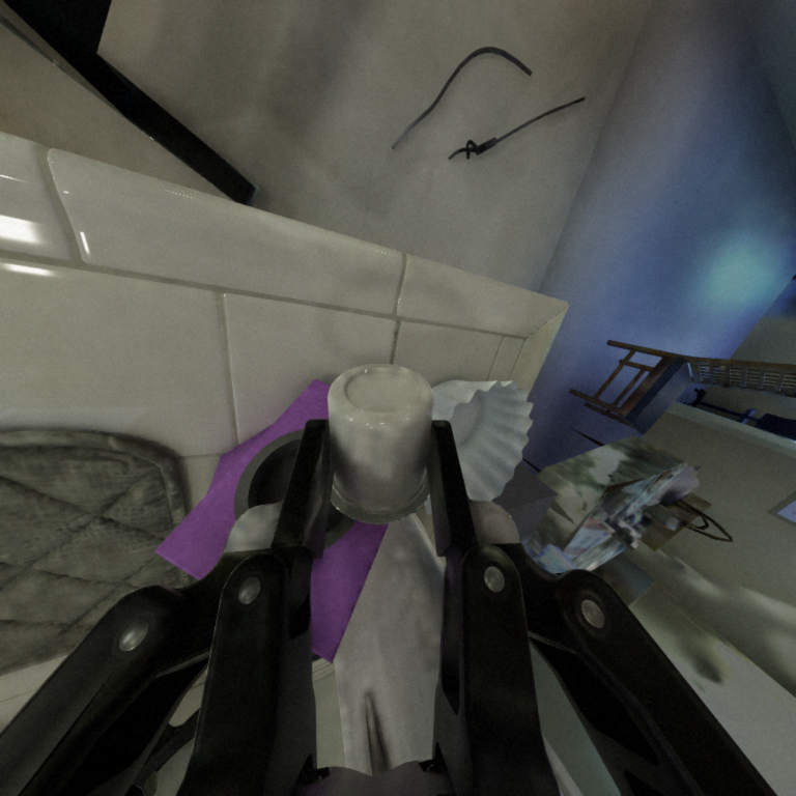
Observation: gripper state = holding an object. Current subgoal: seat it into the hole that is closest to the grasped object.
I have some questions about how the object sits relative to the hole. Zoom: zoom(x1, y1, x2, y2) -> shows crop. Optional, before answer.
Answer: zoom(180, 300, 600, 720)
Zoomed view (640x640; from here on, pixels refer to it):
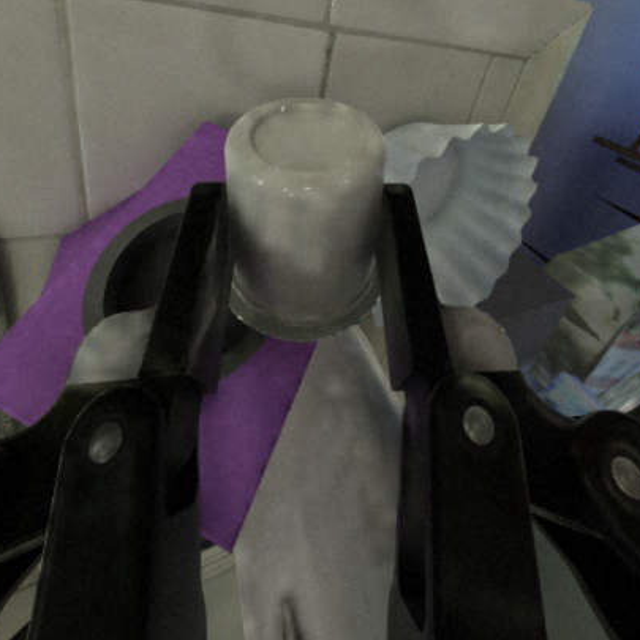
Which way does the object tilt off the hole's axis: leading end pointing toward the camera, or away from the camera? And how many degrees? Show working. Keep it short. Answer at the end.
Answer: Leading end at (304, 255)
30 mm back along its center line: (306, 183)
If it were straight, that would be at (315, 210)
The difference has a component of 30.7 px away from the camera
At about 3.77 px/mm, that's 30.7 / 3.77 = 8.1 mm
Its rear end leans asin(8.1 / 30) = 16° that way, so its leading end points toward the camera
Answer: 16° toward
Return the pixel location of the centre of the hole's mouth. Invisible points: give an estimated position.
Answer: (190, 279)
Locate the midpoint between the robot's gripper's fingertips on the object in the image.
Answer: (304, 199)
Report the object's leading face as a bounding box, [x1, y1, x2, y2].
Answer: [217, 196, 386, 342]
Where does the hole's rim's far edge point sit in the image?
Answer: (187, 210)
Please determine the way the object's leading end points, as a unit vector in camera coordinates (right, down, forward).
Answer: [-0.07, 0.78, 0.62]
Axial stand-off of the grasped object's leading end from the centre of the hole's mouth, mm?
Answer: 19.0 mm
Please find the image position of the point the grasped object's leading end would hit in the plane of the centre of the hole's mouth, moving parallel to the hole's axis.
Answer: (299, 275)
